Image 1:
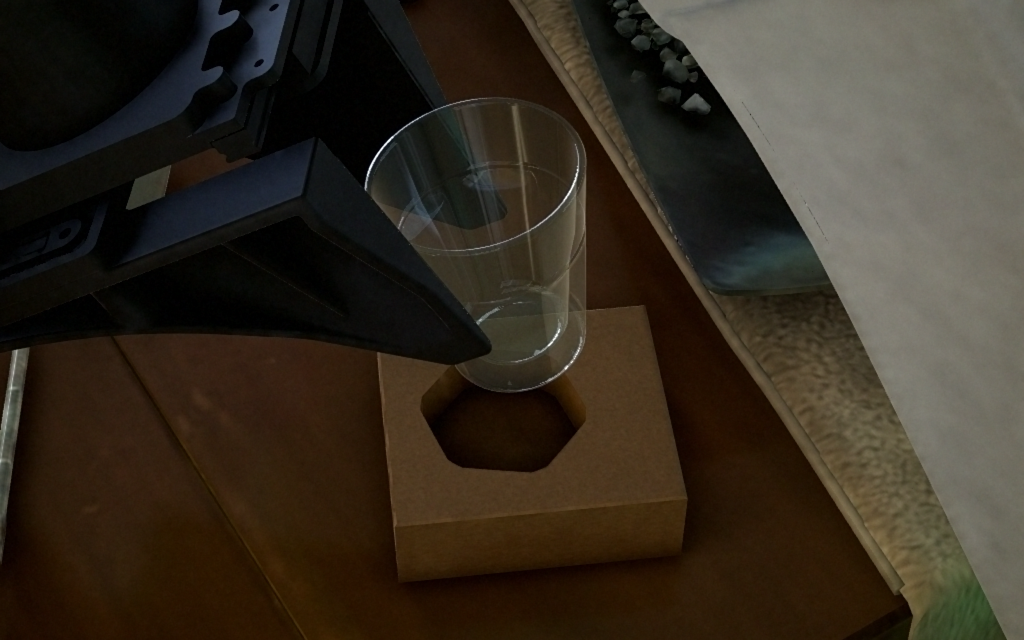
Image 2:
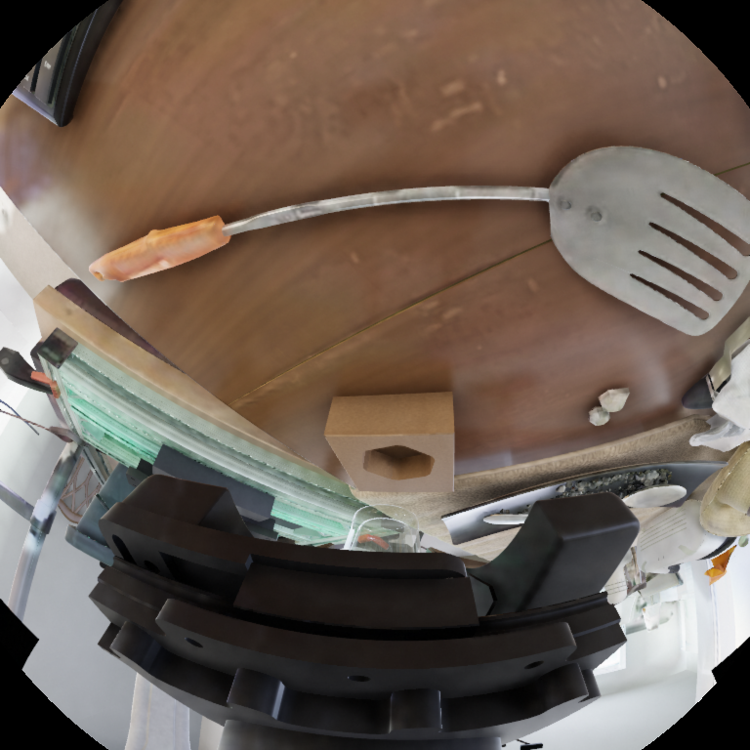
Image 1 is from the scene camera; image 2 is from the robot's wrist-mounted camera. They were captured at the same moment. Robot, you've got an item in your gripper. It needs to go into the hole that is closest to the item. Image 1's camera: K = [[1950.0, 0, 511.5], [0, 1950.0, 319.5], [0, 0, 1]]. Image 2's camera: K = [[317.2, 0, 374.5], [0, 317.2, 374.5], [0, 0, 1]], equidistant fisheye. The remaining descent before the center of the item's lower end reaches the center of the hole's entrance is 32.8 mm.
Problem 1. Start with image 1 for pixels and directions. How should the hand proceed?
Tilt the item's back end 10° right, pivoting on its leading end. Shift the item 4.2 mm left and 3.8 mm away from the camera. Then guide it straight in.

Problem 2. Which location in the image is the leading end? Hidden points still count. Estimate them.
x=519, y=342

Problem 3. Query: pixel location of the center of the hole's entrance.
x=503, y=408

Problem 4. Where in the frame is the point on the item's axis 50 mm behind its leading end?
x=483, y=208

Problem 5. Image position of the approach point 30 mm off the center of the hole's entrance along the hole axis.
x=503, y=338

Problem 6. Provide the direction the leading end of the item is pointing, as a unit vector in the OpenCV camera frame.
[0.18, 0.66, 0.73]

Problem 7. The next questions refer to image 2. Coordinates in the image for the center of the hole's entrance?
x=397, y=464

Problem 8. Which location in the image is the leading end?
x=386, y=518

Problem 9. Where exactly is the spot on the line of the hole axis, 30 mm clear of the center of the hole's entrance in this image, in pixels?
x=393, y=512

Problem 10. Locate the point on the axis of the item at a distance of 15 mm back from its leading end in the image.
x=383, y=542

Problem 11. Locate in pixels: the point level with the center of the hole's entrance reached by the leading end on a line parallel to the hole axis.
x=391, y=467

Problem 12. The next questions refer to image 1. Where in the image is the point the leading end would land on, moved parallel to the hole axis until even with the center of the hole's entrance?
x=518, y=419
